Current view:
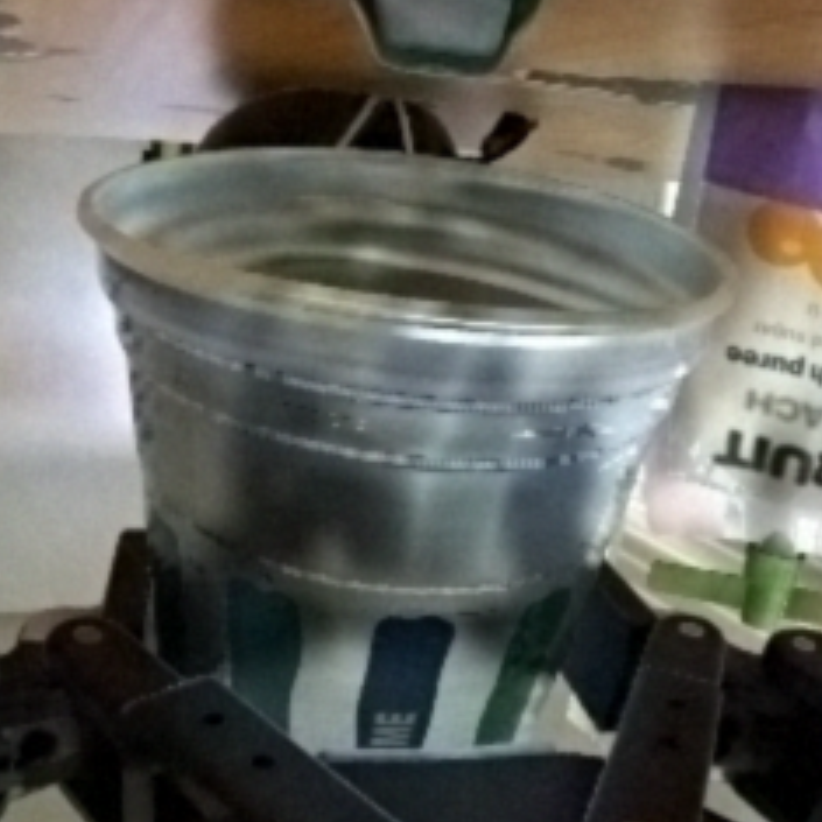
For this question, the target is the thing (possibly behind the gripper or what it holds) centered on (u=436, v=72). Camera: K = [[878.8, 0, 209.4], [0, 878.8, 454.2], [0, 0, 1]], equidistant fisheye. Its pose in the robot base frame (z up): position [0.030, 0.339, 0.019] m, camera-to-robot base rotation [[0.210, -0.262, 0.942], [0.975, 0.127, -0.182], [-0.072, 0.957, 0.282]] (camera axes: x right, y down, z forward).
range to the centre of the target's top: 13.2 cm
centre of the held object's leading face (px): (412, 199)
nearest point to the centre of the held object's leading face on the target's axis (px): (425, 201)
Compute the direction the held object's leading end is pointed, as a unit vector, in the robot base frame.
[-0.22, 0.00, -0.97]
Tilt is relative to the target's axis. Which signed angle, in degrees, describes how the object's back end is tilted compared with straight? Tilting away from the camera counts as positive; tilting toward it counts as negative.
+12.9°
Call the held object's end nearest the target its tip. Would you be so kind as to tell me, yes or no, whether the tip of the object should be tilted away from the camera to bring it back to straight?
Yes
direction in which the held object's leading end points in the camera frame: [0.03, -0.87, -0.49]
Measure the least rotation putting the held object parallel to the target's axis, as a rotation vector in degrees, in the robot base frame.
[0, -13, 0]
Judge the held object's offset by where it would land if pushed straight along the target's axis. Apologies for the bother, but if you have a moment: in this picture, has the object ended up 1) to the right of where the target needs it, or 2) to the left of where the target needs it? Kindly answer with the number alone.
2
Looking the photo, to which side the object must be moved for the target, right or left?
Right
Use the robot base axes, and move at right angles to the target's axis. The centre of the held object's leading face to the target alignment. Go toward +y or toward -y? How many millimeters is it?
+y, 1.9 mm
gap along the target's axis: 19.3 mm
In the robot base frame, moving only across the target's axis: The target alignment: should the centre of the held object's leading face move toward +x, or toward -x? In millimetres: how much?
Unclear from this view: probably between 8.0 mm -x and 5.0 mm +x. A closer look or another angle would help.
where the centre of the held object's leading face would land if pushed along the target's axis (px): (423, 70)
